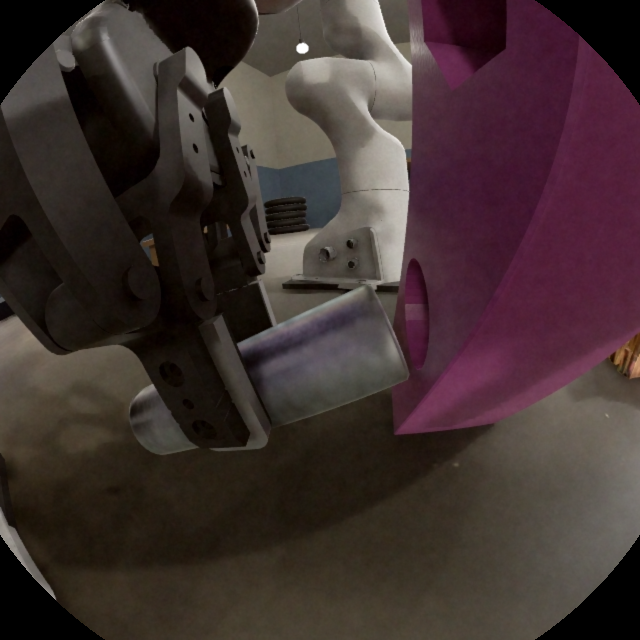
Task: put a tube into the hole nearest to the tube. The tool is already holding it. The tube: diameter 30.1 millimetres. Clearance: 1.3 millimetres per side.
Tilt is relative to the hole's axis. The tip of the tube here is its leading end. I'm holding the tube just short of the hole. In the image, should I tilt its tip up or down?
Down
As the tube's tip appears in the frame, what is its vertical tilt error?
Tip tilted up
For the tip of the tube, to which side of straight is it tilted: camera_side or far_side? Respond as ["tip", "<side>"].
["tip", "camera_side"]
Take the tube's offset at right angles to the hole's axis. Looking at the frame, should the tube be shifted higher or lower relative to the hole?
Higher
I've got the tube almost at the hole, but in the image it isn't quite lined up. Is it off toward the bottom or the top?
bottom
